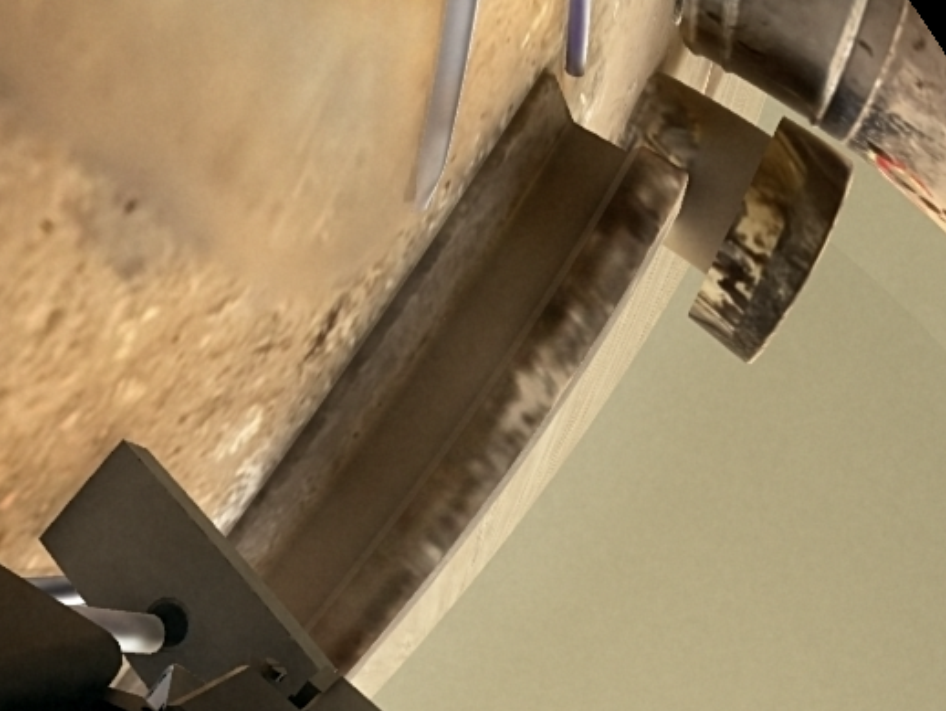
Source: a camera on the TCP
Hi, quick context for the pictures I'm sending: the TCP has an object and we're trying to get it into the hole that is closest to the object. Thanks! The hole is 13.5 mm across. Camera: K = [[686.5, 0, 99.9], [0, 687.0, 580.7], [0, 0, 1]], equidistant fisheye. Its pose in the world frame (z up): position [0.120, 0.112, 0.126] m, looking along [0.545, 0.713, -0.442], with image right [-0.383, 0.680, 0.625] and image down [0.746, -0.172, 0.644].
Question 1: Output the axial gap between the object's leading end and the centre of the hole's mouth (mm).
10.4
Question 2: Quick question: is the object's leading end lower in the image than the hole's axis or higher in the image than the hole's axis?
Lower
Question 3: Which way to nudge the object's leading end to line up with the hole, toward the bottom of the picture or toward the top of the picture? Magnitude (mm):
2.4 mm up
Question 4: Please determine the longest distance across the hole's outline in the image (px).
46
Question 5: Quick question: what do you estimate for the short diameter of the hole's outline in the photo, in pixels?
40
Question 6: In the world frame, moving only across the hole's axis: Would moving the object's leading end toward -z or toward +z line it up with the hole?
-z
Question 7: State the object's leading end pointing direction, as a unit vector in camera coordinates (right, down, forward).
[0.68, 0.11, 0.72]
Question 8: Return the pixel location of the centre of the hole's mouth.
(167, 624)
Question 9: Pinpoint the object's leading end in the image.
(149, 633)
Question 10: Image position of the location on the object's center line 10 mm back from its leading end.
(126, 631)
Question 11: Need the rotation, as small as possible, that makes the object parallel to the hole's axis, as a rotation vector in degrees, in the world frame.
[-10, 3, -3]
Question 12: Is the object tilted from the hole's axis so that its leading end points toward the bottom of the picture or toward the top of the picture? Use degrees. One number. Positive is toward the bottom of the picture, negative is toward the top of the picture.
5
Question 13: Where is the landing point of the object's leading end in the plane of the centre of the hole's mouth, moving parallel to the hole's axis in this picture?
(166, 632)
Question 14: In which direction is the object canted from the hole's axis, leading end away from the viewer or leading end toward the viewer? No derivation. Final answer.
Toward
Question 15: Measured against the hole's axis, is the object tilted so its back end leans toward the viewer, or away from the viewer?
Away
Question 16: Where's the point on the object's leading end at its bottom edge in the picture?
(149, 653)
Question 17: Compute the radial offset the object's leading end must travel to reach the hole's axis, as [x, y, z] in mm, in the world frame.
[-2.1, 0.6, -1.2]
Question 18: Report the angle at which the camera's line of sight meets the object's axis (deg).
39
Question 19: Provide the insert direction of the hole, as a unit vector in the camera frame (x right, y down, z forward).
[0.55, 0.03, 0.83]
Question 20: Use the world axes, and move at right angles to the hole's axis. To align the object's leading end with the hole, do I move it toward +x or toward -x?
-x
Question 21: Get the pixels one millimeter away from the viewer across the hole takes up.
2.9
